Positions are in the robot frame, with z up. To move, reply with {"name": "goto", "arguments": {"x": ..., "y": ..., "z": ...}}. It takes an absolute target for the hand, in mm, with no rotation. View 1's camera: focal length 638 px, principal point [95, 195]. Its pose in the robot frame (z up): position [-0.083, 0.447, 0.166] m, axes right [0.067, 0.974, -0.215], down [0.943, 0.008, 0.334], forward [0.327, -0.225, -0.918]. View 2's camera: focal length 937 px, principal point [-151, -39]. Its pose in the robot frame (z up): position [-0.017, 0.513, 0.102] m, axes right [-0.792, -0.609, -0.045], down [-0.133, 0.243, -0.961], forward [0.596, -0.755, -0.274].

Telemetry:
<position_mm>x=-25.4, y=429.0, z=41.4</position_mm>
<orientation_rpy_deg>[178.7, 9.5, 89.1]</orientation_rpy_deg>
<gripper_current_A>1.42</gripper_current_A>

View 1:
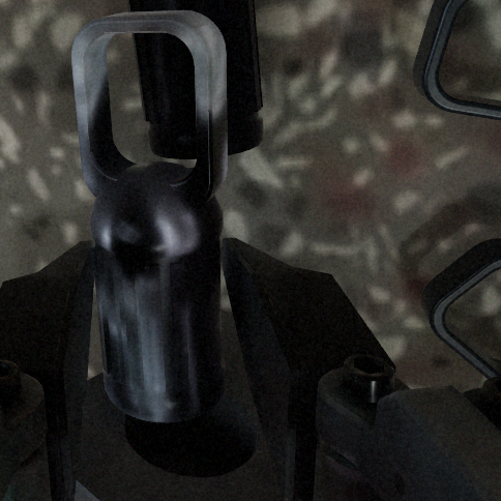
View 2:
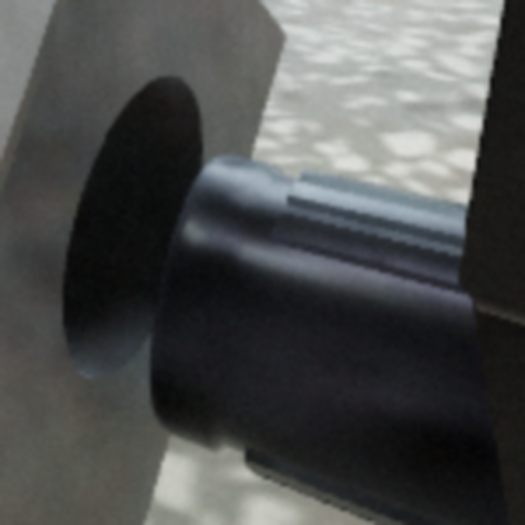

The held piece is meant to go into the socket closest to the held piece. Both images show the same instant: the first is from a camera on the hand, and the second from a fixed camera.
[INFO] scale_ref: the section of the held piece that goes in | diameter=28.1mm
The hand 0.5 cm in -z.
{"name": "goto", "arguments": {"x": -25.4, "y": 429.0, "z": 36.4}}
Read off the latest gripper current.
1.42 A
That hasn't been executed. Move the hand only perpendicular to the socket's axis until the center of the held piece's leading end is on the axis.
{"name": "goto", "arguments": {"x": -24.8, "y": 435.7, "z": 50.6}}
